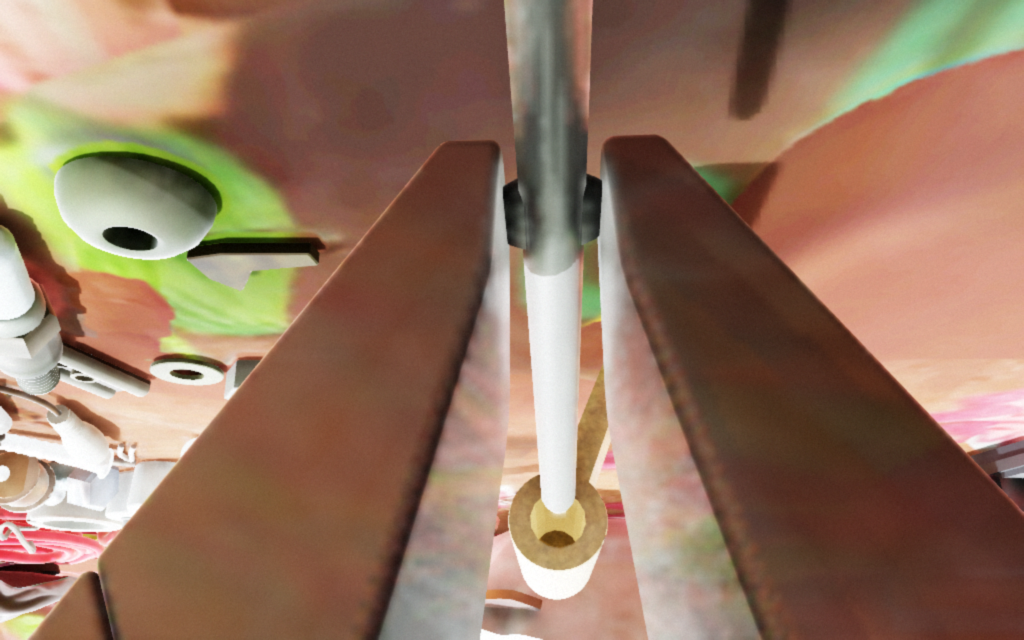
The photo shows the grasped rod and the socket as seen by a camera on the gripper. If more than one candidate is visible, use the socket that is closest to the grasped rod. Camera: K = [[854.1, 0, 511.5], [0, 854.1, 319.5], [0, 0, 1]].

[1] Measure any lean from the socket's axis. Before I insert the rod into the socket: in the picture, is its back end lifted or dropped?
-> Lifted
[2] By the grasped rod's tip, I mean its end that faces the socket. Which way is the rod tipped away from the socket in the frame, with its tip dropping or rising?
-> dropping
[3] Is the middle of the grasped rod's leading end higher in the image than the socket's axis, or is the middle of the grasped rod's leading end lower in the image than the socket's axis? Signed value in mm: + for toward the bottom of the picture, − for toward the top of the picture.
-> -0.1
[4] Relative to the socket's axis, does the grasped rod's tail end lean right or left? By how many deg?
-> left, 1°
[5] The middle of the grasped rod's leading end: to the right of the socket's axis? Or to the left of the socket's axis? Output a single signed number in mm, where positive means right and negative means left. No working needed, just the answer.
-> 0.0
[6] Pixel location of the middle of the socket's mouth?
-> (557, 519)
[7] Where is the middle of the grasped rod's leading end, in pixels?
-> (558, 504)
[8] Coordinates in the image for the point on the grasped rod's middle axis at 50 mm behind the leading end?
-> (554, 330)
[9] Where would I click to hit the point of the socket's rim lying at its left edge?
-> (530, 519)
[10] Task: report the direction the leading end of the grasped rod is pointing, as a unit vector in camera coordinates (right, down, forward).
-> [0.05, 0.49, 0.87]
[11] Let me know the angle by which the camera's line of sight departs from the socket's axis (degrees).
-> 9°
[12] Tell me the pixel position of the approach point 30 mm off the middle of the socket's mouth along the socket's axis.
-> (559, 478)
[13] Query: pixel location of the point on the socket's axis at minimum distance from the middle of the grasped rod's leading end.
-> (558, 504)
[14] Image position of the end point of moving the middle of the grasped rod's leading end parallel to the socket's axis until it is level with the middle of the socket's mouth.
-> (557, 519)
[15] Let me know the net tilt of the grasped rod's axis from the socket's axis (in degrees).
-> 7°
